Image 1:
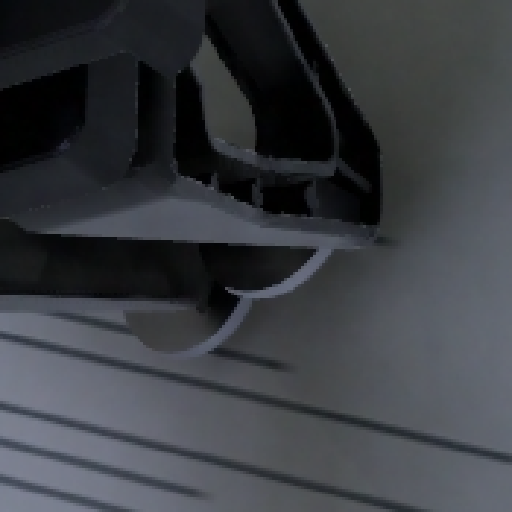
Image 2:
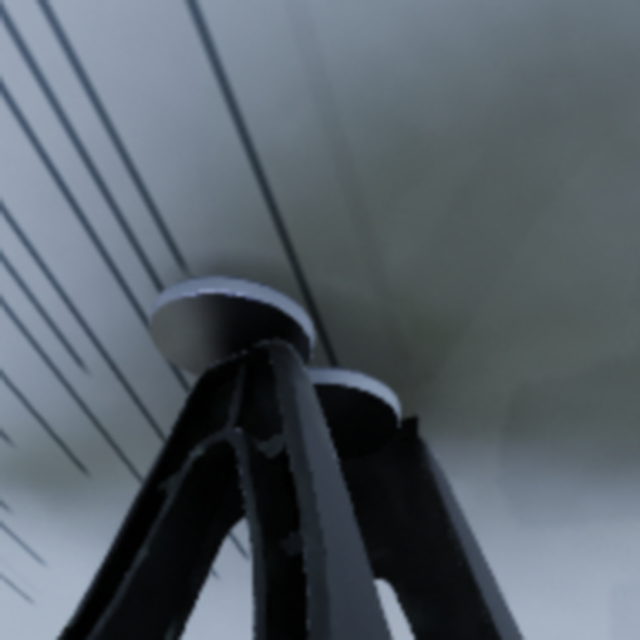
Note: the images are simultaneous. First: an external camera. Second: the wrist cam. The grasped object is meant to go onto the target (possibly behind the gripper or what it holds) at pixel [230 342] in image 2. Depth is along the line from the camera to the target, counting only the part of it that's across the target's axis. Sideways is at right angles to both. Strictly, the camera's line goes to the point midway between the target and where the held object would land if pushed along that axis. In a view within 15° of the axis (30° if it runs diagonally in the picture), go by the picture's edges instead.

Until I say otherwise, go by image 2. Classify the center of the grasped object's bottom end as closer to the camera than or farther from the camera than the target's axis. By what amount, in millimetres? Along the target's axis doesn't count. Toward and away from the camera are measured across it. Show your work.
Image 2: leading end at [320, 404], target at [230, 342]
Image 1: leading end at [280, 225], target at [184, 275]
Let g be the gap along the axis, d the offset away from image 2's camera, and s the offset to the right in image 2
s ≈ 12.2 mm
In image 2 it looks 5.5 mm out along the axis: 0.84 g + 0.55 d - 0.03 s = 5.5
In image 1 it looks -7.7 mm out along the axis: 0.68 g - 0.72 d - 0.13 s = -7.7
Solving: g = 0.9 mm, d = 9.3 mm
Answer: Farther, 9.3 mm

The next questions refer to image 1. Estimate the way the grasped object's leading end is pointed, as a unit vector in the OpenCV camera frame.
[0.57, 0.39, 0.72]

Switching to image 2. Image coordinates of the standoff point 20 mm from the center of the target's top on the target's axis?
[202, 491]

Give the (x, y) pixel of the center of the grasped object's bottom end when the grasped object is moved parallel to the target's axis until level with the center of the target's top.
[321, 398]

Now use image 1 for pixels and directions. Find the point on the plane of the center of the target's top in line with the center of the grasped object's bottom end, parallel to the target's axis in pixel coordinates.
[285, 227]
